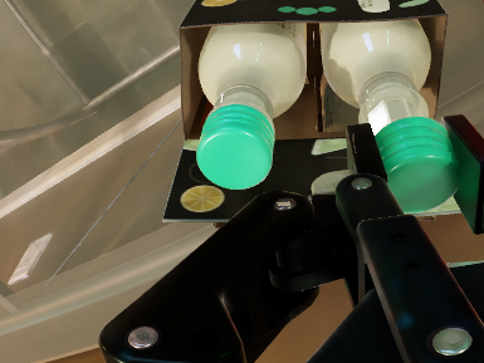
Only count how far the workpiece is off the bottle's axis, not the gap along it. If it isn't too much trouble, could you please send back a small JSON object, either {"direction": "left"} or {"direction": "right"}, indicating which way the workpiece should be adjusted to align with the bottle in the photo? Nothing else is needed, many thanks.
{"direction": "left"}
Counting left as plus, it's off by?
-2.2 mm
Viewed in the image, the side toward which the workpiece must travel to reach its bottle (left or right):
Left
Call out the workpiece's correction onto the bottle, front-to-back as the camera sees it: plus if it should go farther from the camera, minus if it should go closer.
+5.9 mm
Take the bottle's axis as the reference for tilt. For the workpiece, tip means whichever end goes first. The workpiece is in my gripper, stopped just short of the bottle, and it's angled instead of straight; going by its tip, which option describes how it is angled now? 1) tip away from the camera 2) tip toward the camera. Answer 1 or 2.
2
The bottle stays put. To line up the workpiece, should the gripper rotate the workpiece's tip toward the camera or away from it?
Rotate the tip 11° away from the camera.
